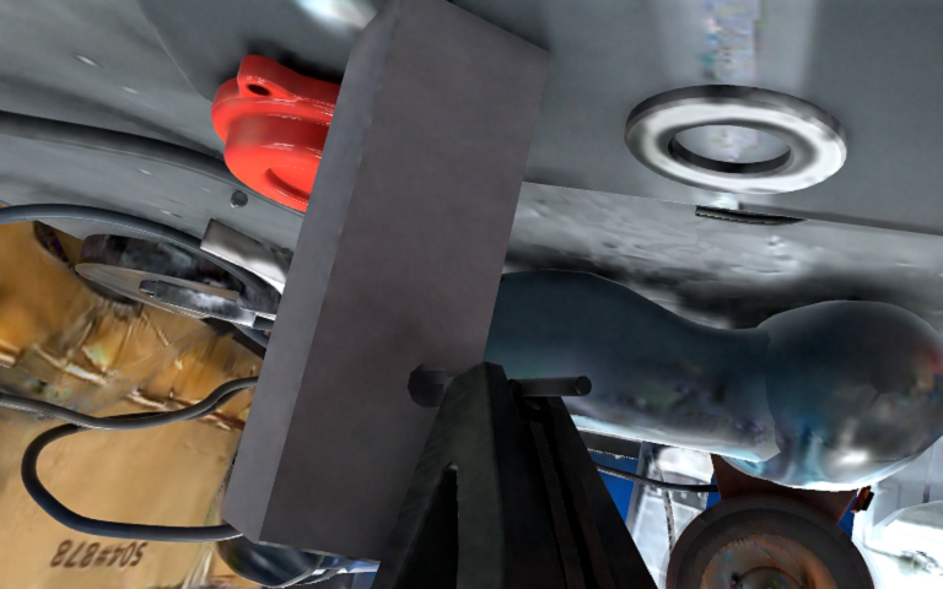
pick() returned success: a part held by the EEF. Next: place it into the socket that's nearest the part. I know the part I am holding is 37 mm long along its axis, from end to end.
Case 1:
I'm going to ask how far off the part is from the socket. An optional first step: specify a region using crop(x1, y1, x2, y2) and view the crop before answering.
crop(390, 320, 570, 500)
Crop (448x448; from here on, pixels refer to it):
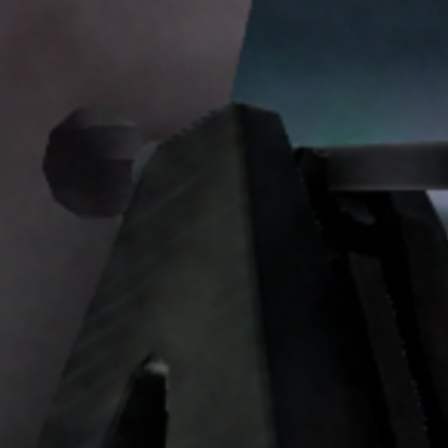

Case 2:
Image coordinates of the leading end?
[157, 172]

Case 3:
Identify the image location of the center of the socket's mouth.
[96, 163]

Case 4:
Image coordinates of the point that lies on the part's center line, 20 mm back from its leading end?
[312, 168]

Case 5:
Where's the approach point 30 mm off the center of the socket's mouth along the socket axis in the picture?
[333, 167]

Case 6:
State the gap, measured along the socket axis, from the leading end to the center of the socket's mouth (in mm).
1 mm

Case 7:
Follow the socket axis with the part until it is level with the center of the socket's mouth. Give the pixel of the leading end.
[150, 172]

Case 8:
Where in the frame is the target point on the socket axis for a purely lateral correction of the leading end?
[103, 163]

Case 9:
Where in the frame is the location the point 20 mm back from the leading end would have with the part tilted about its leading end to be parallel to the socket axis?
[311, 176]

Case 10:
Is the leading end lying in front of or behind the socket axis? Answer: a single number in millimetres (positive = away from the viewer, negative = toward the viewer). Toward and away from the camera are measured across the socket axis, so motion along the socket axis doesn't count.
4

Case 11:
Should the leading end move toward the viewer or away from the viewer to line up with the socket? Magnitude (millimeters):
Toward, 4 mm
